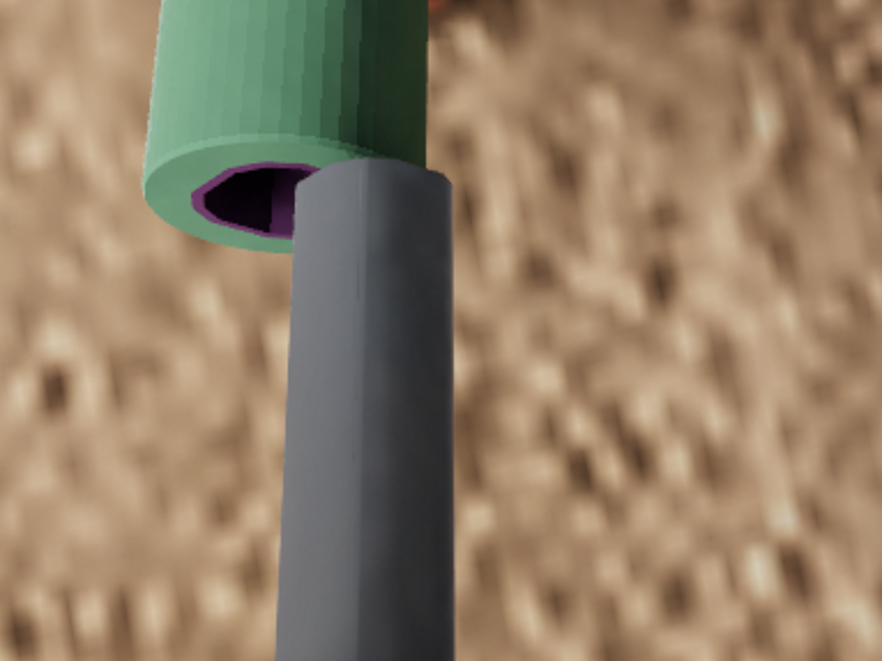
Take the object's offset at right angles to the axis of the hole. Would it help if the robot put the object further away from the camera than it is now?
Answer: Yes

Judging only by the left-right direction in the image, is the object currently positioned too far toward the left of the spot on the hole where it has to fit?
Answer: No
